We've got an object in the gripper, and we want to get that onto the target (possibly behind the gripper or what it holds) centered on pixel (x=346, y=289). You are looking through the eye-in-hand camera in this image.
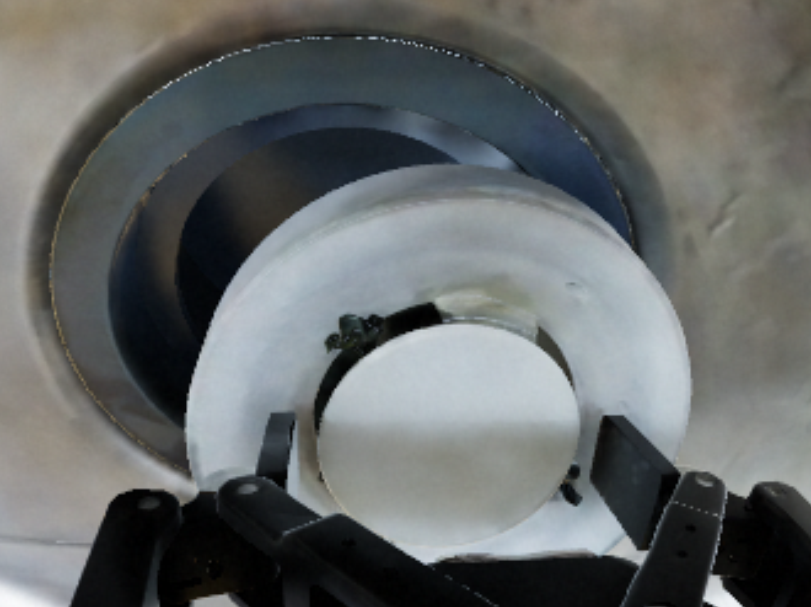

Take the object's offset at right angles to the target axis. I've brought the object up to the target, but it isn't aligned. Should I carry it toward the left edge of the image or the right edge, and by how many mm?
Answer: The left edge, 26.8 mm

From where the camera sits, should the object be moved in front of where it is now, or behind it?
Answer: in front

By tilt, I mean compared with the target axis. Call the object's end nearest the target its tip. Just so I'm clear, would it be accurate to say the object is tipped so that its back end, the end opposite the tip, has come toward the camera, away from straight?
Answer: Yes
